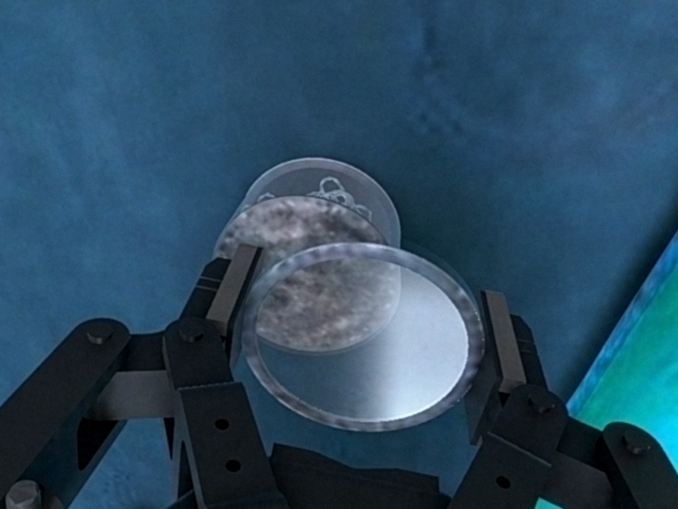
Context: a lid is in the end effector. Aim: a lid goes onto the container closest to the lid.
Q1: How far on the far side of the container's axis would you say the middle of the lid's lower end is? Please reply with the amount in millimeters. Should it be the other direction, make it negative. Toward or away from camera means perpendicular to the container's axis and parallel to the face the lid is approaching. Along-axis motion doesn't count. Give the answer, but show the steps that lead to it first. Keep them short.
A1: Leading end at (360, 330), container at (304, 279)
Gap along the axis ≈ 30.2 mm
Pushed straight on, it lands at (370, 266)
Its miss has a component of 26.6 px to the near side
Scale that way ≈ 2.74 px/mm
Offset = 26.6 / 2.74 = 9.7 mm
So: -9.7
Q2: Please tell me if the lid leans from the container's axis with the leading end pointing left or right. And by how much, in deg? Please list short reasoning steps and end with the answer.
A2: Leading end at (360, 330)
10 mm back along its center line: (357, 357)
If it were straight, that would be at (356, 356)
The difference has a component of 1.1 px right
At about 4.12 px/mm, that's 1.1 / 4.12 = 0.3 mm
Its tail end leans asin(0.3 / 10) = 2° that way, so its leading end points left
So: 2° left
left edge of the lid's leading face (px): (246, 306)
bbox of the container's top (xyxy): [212, 193, 401, 353]
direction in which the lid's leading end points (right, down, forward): [0.15, -0.51, 0.84]
